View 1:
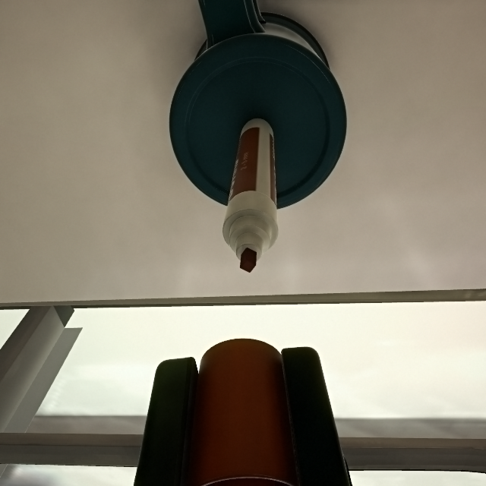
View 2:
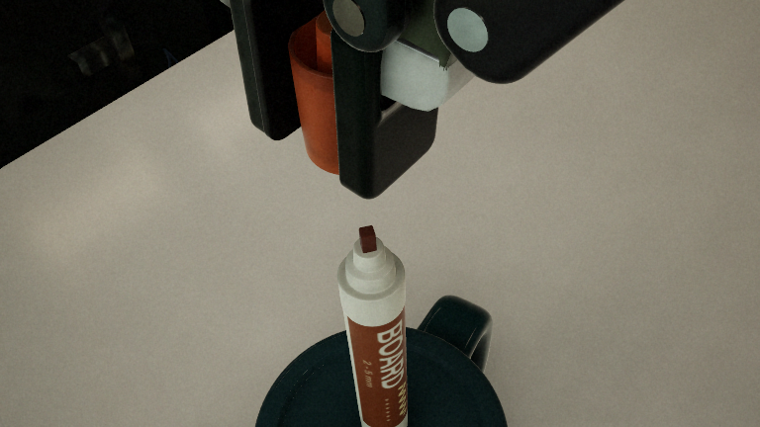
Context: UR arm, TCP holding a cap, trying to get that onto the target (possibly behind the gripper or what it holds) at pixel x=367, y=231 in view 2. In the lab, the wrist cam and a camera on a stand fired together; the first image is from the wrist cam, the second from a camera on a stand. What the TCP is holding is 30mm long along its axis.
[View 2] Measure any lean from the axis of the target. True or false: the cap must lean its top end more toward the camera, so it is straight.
False

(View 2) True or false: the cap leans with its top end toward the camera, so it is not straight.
True

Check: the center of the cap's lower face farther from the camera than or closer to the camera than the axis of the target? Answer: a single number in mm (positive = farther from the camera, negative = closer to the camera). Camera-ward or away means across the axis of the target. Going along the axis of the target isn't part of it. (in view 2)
-1.8

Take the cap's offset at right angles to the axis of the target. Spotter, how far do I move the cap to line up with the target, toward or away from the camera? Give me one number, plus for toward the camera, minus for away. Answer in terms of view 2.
-1.8 mm

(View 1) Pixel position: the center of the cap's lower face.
(241, 364)

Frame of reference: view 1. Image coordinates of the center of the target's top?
(247, 266)

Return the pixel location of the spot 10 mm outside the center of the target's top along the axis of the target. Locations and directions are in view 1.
(246, 291)

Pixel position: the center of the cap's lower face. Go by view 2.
(349, 143)

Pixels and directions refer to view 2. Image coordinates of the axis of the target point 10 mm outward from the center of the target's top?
(364, 203)

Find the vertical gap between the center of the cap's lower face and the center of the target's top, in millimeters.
30.5

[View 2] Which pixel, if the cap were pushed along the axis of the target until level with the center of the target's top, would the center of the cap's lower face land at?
(359, 237)

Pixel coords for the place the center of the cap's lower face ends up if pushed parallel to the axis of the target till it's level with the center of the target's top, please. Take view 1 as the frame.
(248, 274)
